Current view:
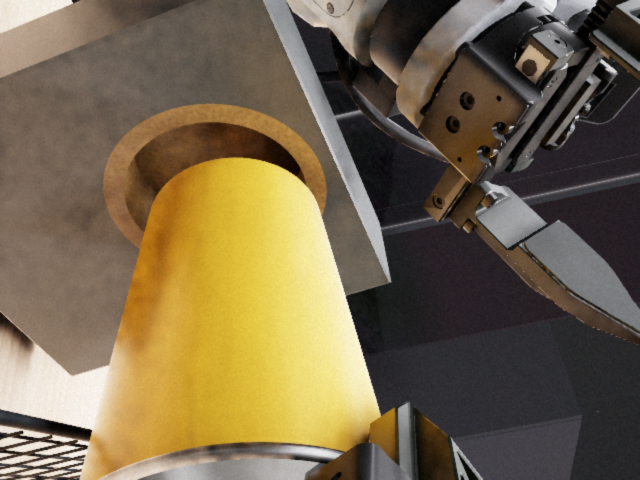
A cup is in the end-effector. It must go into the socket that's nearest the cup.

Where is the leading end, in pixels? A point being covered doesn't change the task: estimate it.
(236, 221)
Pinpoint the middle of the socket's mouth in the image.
(217, 197)
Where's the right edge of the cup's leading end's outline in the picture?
(317, 222)
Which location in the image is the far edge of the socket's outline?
(215, 261)
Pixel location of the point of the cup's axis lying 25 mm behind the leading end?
(237, 272)
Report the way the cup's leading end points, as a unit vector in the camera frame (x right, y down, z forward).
[-0.10, -0.70, 0.71]
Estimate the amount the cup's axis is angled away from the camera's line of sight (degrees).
42.6
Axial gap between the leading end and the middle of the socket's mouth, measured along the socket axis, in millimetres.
9 mm
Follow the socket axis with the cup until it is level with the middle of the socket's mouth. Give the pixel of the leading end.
(236, 204)
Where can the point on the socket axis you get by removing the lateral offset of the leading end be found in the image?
(216, 214)
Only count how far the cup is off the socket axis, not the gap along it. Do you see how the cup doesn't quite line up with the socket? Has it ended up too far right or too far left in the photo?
It's ended up too far right.
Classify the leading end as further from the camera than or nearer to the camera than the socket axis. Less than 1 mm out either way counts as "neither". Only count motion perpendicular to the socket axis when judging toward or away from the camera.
further
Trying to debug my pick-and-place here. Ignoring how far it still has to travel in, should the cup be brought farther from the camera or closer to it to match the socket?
Closer
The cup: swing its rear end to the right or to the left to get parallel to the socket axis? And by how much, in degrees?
1.6 degrees left
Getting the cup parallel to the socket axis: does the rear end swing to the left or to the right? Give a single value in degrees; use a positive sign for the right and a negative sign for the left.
-1.6
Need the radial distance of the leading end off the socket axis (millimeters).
8
